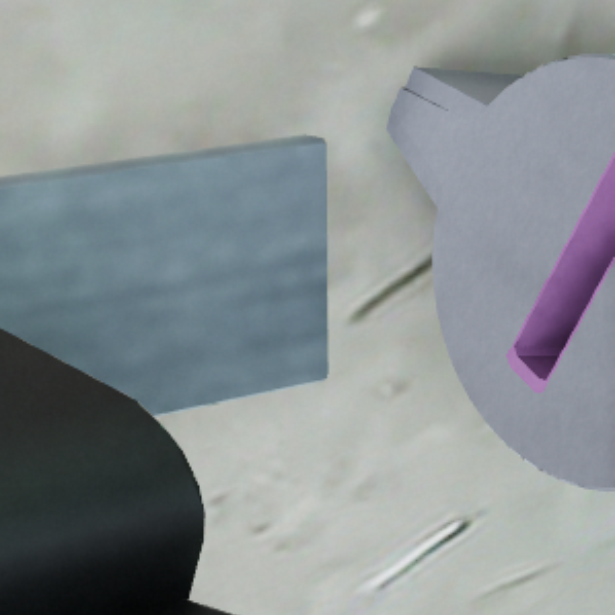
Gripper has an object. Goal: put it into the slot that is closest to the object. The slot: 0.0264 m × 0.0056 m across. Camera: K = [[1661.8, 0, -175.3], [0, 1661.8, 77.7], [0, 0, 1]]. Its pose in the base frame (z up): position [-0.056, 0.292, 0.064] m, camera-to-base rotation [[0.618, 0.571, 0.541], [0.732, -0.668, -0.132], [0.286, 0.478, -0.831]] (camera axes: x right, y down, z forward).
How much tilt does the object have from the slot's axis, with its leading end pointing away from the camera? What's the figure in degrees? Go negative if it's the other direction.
+2
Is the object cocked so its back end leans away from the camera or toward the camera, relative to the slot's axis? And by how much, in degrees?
toward, 2 deg
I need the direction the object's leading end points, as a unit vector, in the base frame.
[0.72, 0.68, -0.12]
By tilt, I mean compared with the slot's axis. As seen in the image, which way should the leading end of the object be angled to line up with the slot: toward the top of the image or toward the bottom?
bottom
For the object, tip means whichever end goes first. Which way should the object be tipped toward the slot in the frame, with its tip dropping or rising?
dropping
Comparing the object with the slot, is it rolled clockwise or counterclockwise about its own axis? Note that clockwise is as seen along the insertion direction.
counterclockwise
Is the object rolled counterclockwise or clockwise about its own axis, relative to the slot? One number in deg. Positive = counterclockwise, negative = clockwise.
+25
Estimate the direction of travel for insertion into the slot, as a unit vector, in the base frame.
[0.80, 0.60, 0.00]
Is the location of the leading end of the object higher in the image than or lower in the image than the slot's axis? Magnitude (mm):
higher, 0.5 mm
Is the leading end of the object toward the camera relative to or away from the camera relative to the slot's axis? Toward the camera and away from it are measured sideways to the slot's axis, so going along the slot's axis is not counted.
toward
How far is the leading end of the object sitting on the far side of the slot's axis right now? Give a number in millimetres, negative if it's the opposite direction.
-2.6
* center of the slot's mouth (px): (580, 269)
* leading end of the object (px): (319, 257)
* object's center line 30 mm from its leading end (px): (53, 304)
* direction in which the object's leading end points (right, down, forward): [0.91, -0.10, 0.40]
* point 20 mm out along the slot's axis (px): (428, 265)
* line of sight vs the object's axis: 51 deg
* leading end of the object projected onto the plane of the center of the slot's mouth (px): (600, 264)
